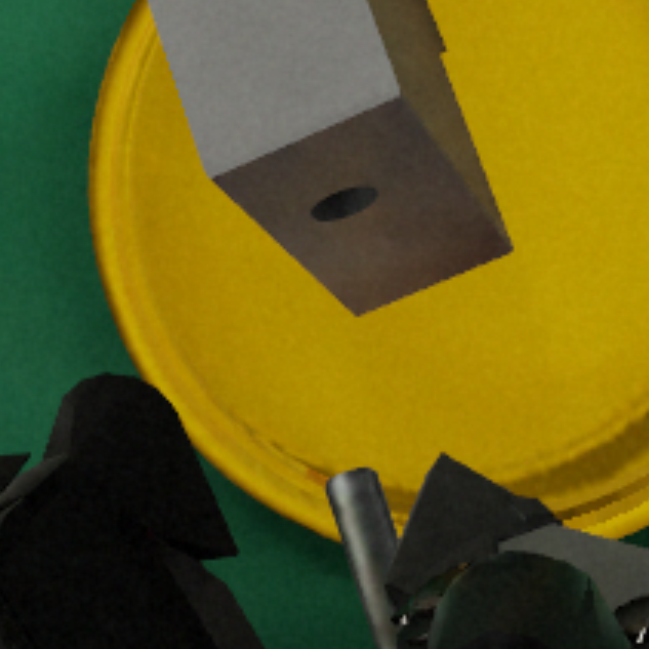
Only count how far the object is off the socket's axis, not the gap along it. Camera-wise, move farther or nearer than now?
Nearer
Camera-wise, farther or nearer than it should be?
Farther
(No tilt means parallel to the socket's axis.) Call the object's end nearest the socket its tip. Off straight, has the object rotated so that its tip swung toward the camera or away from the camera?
Toward the camera
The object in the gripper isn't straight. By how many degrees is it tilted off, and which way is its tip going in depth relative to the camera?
7°, tip toward the camera
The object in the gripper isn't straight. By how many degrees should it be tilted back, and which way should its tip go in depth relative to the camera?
7°, tip away from the camera
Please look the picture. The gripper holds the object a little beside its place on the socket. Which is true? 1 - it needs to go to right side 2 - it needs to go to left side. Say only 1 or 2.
1
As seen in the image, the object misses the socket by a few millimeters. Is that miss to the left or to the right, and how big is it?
To the left, 7.5 mm
